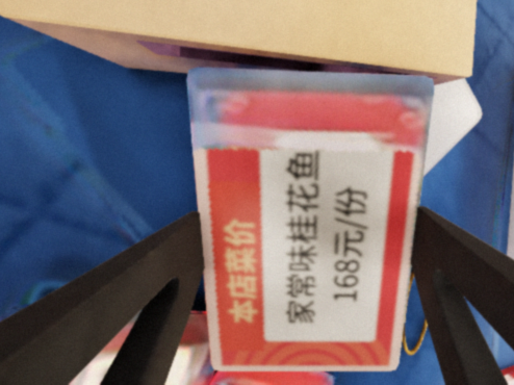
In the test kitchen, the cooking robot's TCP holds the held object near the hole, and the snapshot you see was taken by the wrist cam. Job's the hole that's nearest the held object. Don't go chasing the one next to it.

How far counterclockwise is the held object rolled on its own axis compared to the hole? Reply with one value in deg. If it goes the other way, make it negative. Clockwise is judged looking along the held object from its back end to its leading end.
+14

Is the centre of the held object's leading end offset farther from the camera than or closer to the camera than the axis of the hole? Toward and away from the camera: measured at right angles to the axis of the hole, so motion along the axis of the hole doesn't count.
Closer

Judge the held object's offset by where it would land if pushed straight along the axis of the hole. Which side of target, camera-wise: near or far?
Near.

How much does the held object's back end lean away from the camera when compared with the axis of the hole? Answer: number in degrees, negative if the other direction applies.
+9

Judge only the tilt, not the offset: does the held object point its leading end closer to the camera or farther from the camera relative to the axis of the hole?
Closer

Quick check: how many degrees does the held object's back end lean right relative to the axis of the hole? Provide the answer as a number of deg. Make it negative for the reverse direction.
+1

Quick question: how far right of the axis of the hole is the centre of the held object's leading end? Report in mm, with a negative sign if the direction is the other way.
+0.5

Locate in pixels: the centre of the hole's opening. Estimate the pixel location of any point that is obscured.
(311, 67)

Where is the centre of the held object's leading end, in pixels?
(313, 71)

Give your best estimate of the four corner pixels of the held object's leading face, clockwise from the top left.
(188, 66), (433, 75), (427, 76), (195, 67)

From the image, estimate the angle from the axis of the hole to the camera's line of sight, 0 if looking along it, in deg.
75°

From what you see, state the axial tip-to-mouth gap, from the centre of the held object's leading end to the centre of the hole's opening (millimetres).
2.5 mm

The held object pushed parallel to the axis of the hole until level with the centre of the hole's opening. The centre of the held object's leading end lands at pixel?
(313, 61)

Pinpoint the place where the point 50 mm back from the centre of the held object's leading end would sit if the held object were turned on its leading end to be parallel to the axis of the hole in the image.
(305, 271)
